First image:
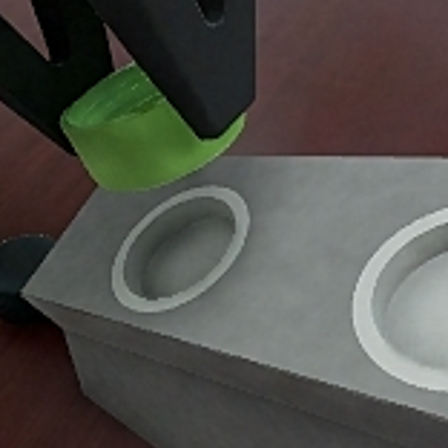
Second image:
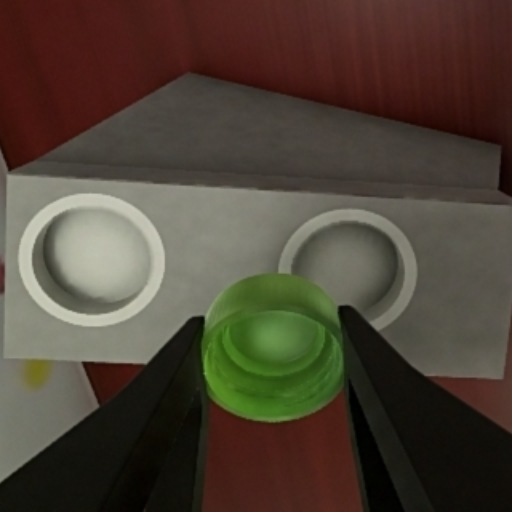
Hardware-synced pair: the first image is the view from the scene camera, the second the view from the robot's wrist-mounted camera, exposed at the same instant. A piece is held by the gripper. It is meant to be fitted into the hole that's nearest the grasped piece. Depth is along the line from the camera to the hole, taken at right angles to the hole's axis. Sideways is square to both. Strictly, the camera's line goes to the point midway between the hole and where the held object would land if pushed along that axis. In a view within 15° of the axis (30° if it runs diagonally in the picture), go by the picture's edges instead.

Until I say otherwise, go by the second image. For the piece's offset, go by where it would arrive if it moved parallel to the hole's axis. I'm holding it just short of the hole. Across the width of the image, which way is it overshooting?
To the left.
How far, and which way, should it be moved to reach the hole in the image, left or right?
21 mm right
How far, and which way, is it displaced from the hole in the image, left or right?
21 mm left
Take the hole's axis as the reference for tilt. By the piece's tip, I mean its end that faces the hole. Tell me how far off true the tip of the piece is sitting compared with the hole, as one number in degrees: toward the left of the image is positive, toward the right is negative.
-3.4°
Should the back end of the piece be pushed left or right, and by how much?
Right, 3.4°
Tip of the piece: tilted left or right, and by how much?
Right by 3.4°
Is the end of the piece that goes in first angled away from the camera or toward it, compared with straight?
toward
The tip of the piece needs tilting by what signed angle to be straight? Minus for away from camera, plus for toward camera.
-12.2°
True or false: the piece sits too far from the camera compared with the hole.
False
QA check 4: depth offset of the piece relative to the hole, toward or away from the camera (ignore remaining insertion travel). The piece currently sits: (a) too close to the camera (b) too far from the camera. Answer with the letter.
a
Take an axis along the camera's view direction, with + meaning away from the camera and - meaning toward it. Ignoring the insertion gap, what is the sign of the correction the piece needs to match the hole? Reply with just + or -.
+
